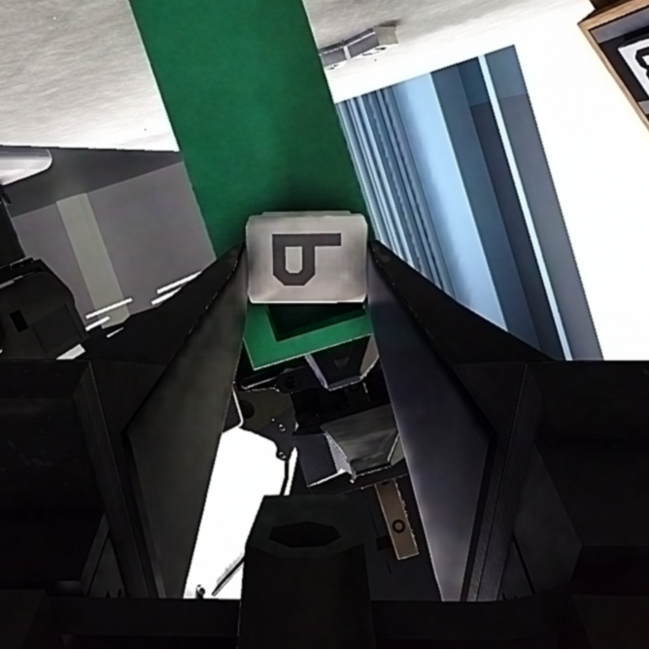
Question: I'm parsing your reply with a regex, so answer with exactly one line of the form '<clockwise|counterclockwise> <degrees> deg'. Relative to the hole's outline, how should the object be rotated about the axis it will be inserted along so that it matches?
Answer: counterclockwise 16.9 deg
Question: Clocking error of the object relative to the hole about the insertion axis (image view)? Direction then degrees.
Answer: CW 16.9 deg
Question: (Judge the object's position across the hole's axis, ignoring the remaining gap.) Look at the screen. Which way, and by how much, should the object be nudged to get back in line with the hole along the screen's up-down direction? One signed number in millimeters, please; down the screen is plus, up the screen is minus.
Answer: +10.4 mm
